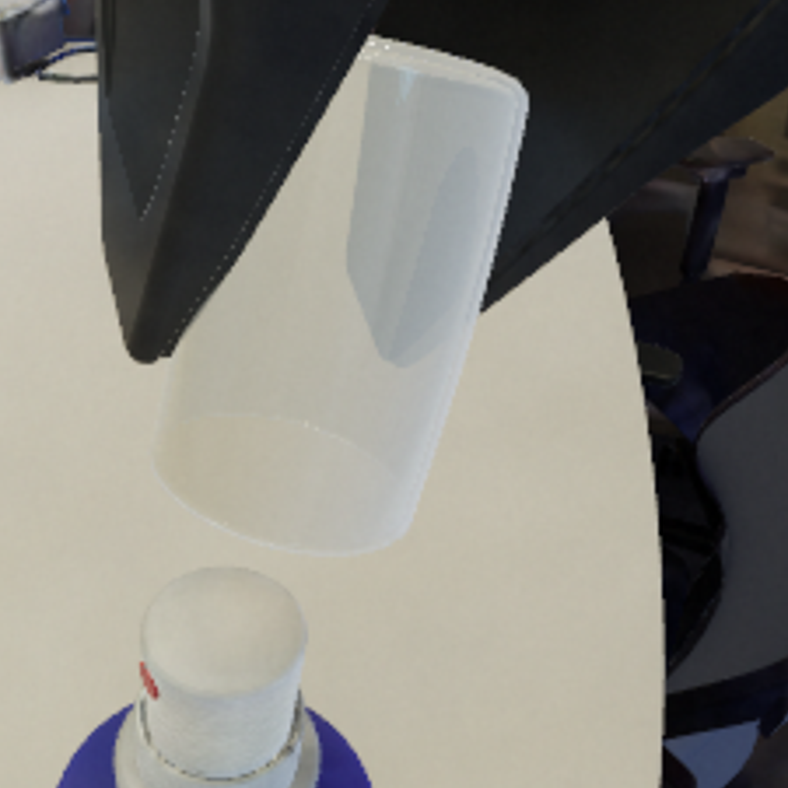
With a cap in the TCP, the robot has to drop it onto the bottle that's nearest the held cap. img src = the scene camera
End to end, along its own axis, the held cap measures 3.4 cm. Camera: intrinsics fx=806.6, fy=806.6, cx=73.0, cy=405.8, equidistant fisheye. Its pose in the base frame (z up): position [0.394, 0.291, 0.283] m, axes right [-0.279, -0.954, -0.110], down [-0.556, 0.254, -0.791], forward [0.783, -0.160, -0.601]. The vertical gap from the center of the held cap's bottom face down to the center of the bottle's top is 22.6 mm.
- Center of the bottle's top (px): (223, 626)
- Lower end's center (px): (283, 475)
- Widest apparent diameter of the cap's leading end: 271 px
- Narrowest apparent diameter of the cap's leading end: 129 px
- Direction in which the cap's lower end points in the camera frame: [-0.12, 0.89, 0.43]
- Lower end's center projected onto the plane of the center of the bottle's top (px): (267, 639)
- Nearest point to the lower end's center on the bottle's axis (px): (229, 461)
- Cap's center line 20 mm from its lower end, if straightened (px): (295, 253)
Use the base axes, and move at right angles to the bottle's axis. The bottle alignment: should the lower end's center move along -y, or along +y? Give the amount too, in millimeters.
3.3 mm +y
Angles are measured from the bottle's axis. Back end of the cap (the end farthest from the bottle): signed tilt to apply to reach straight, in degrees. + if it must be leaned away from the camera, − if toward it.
-14°
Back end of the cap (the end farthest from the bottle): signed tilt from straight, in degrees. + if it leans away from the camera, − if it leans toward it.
14°
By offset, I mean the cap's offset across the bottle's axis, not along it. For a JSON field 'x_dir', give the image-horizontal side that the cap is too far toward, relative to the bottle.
right
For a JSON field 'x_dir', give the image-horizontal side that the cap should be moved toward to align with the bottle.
left
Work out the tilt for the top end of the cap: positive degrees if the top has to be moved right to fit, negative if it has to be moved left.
-11°
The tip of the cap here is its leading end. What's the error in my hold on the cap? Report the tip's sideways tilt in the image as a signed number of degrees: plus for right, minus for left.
-11°
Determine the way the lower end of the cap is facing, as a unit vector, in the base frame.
[-0.12, 0.27, -0.95]
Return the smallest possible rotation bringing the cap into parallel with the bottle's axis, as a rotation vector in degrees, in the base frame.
[-16, -7, 0]
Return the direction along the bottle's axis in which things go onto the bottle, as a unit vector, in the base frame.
[0.00, 0.00, -1.00]
